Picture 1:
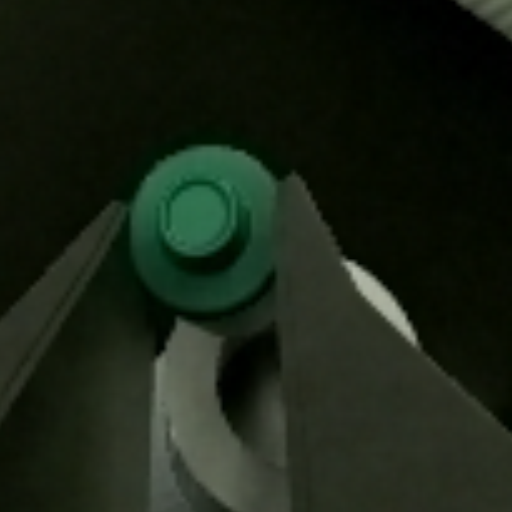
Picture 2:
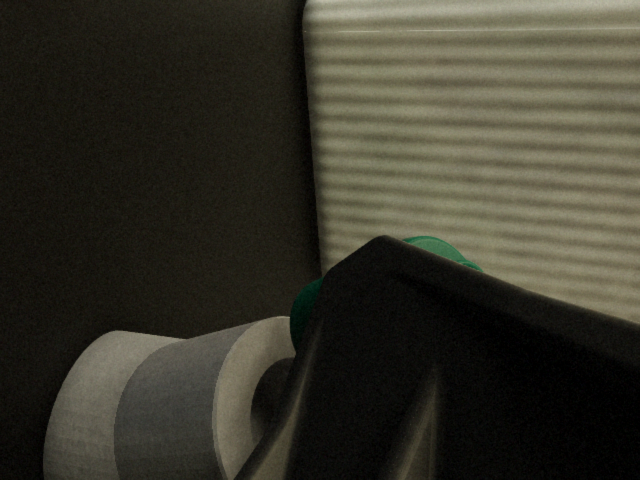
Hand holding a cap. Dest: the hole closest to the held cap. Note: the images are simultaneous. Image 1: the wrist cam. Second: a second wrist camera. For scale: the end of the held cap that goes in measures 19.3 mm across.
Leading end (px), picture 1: [233, 269]
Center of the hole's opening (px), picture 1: [295, 376]
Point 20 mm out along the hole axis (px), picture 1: [308, 332]
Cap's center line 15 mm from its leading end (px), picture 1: [215, 242]
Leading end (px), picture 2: [331, 330]
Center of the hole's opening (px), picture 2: [298, 422]
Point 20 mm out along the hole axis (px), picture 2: [395, 410]
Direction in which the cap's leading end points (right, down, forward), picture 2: [-0.59, 0.28, 0.76]
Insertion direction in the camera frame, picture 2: [-0.75, 0.25, 0.62]
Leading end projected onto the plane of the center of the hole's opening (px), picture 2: [285, 341]
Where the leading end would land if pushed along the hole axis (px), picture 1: [231, 295]
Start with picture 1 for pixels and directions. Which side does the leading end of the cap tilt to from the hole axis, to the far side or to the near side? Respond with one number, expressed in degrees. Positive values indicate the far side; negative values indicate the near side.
9
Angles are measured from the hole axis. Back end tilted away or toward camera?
toward
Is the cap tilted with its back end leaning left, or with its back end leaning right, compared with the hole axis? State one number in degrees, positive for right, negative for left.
-9
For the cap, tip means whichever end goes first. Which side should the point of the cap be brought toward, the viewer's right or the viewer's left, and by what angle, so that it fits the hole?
The viewer's left, 9°
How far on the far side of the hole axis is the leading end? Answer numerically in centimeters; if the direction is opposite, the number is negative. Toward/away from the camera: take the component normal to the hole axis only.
0.85
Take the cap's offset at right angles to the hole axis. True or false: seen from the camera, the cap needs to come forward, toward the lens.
True
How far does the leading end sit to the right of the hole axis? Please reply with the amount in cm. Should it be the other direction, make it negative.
-1.08
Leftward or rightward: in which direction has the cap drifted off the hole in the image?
Leftward
